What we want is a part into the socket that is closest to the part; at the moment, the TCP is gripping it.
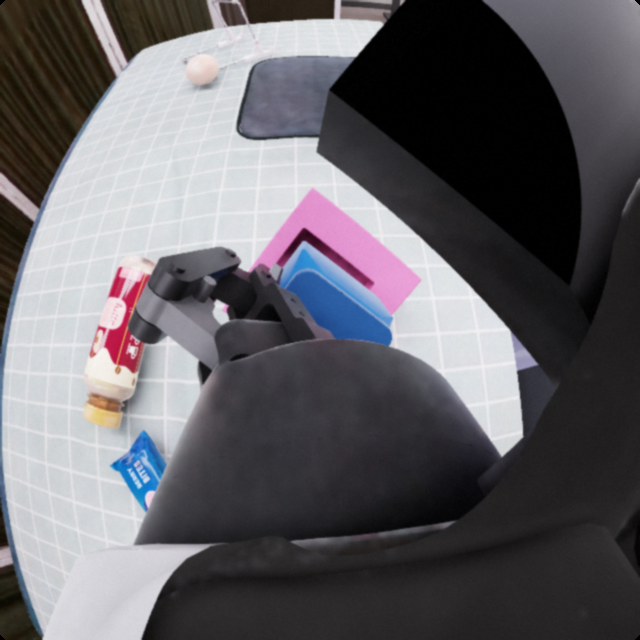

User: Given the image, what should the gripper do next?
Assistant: Shift the part 4 mm nearer to the camera. Then slide it straight in.
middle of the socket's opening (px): (312, 291)
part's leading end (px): (313, 306)
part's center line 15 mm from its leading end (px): (313, 314)
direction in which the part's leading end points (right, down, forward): [-0.04, -0.36, 0.93]
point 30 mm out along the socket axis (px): (314, 304)
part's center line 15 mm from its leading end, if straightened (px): (314, 314)
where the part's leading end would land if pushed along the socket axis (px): (311, 296)
